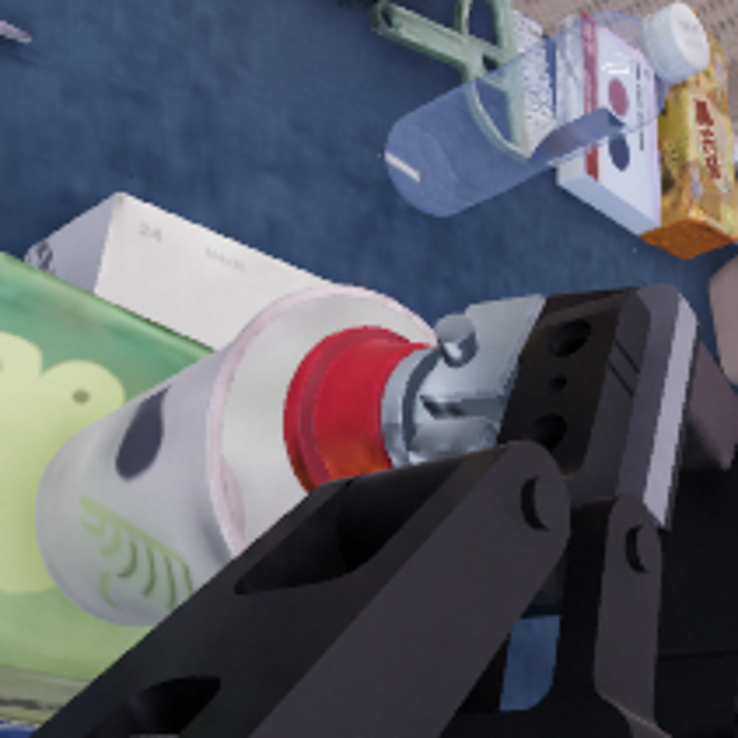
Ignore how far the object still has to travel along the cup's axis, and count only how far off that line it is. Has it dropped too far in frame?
No
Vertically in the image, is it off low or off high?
High
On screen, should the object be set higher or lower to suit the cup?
lower
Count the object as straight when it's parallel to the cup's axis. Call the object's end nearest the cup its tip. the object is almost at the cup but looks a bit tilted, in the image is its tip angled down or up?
its tip is angled up.
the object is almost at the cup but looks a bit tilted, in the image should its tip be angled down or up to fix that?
its tip should be angled down.
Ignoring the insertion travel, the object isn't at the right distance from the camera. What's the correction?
Move it farther from the camera.
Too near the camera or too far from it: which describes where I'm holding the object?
Too near the camera.
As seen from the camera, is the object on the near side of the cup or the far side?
near
